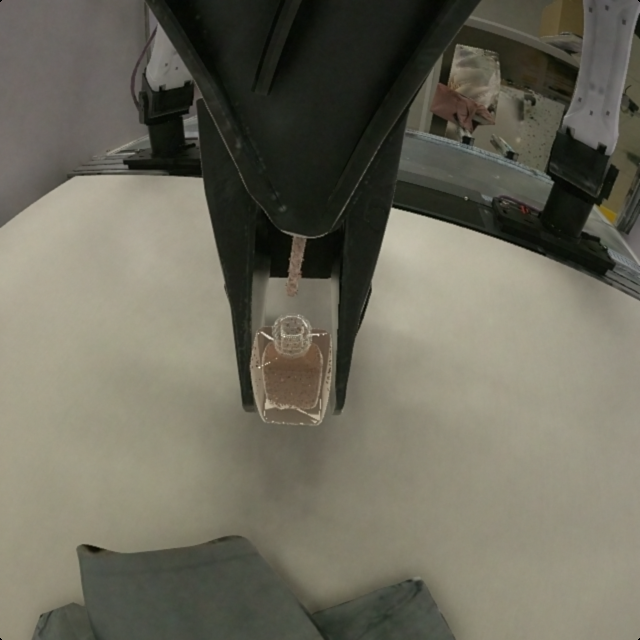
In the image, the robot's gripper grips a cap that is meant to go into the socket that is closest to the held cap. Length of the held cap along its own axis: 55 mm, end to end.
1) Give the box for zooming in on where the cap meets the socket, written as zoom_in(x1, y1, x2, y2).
zoom_in(190, 210, 360, 380)
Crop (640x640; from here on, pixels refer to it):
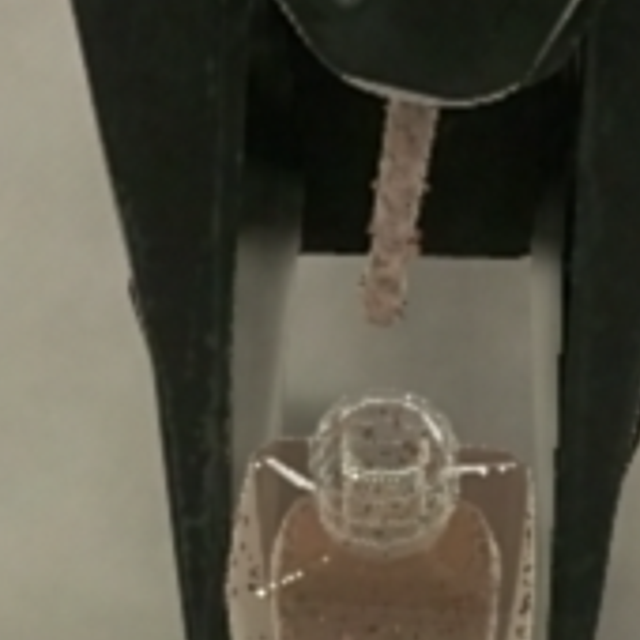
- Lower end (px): (382, 320)
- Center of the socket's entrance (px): (384, 433)
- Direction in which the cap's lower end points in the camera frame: [-0.18, 0.71, 0.68]
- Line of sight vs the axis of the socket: 41.9°
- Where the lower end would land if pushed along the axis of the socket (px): (382, 329)
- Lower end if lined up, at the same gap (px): (384, 425)
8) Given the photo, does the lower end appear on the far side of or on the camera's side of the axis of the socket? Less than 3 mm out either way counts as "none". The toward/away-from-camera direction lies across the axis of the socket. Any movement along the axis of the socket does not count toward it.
Far side
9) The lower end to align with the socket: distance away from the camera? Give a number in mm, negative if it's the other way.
-12
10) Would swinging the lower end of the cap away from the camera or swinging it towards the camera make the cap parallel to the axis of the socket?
Away
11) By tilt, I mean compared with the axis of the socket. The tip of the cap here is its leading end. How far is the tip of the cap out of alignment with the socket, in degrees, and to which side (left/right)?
7.6 degrees, left
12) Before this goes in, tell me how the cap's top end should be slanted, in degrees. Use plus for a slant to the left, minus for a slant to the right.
+7.6°
